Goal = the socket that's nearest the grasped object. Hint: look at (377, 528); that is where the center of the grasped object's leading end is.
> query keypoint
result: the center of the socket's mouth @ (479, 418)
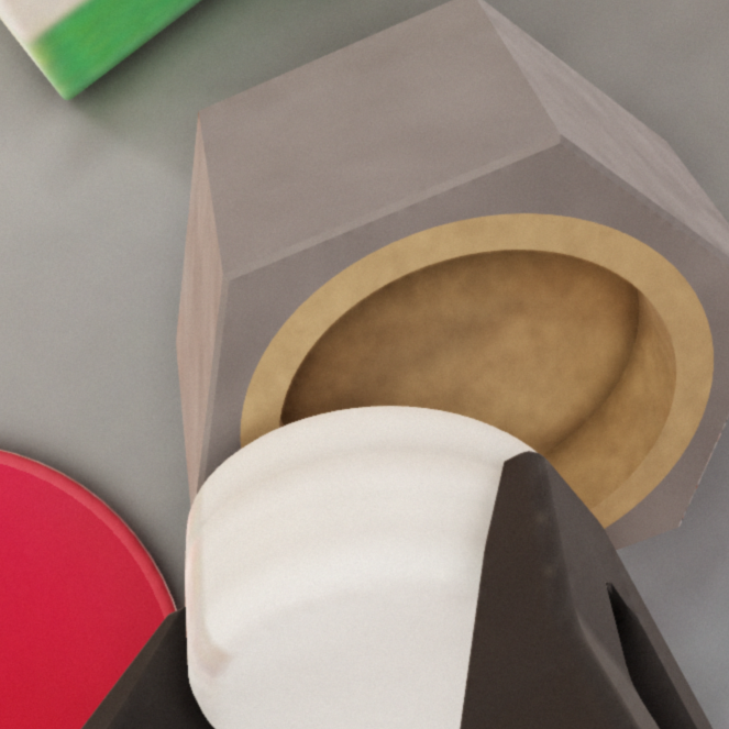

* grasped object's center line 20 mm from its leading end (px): (389, 690)
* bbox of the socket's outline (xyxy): [279, 249, 676, 557]
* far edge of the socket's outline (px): (513, 546)
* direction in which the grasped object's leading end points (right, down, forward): [-0.02, -0.70, 0.72]
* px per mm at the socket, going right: 8.9
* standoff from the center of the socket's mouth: 8.7 mm
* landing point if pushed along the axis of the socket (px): (364, 474)
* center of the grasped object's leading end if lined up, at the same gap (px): (499, 471)
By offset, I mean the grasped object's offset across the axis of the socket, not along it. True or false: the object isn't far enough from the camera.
False
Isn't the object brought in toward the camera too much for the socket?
No
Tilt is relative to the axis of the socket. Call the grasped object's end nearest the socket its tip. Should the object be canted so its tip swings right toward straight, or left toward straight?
Left
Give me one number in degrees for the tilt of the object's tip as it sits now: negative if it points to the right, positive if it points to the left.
-8°
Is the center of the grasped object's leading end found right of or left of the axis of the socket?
left
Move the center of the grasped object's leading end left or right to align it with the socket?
right
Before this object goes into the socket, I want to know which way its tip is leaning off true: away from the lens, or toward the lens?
Toward the lens
